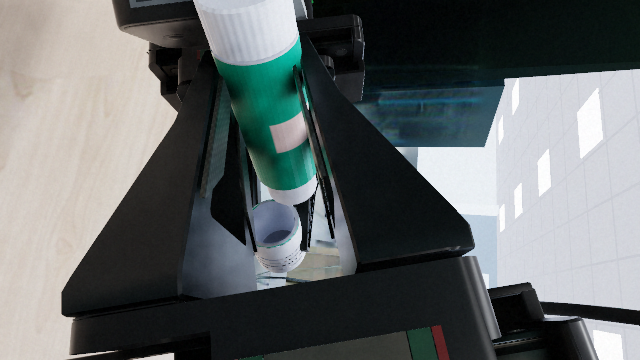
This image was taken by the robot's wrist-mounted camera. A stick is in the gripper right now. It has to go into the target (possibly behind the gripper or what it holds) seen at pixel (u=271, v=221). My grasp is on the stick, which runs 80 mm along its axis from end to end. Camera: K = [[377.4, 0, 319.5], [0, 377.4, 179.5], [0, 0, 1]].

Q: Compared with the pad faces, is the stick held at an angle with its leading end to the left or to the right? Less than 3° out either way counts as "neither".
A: neither

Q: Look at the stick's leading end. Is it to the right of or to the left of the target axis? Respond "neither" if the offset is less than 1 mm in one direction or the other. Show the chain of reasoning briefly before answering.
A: Leading end at (292, 184), target at (271, 221)
Gap along the axis ≈ 19.8 mm
Pushed straight in, it lands at (298, 210)
Its miss has a component of 29.4 px to the right
Scale that way ≈ 2.26 px/mm
Offset = 29.4 / 2.26 = 13.0 mm
Answer: right

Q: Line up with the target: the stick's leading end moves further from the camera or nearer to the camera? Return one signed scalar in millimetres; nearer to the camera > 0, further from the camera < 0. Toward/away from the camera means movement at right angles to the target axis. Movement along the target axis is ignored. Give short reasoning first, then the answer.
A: Leading end at (292, 184), target at (271, 221)
Gap along the axis ≈ 19.8 mm
Pushed straight in, it lands at (298, 210)
Its miss has a component of 3.4 px further from the camera
Scale that way ≈ 1.92 px/mm
Offset = 3.4 / 1.92 = 1.8 mm
Answer: +1.8

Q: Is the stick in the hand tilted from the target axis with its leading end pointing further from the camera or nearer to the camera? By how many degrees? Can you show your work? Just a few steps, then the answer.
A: If it were straight, the stick would be seen about 36° from end-on
It's seen about 38° from end-on
Its rear end leans 38 - 36 = 2° further from the camera, so its leading end points nearer to the camera
Answer: nearer, 2°
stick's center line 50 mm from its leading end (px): (266, 85)
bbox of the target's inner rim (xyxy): [247, 201, 295, 243]
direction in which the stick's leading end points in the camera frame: [0.10, 0.61, 0.79]
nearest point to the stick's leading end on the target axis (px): (262, 197)
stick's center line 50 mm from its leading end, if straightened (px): (269, 88)
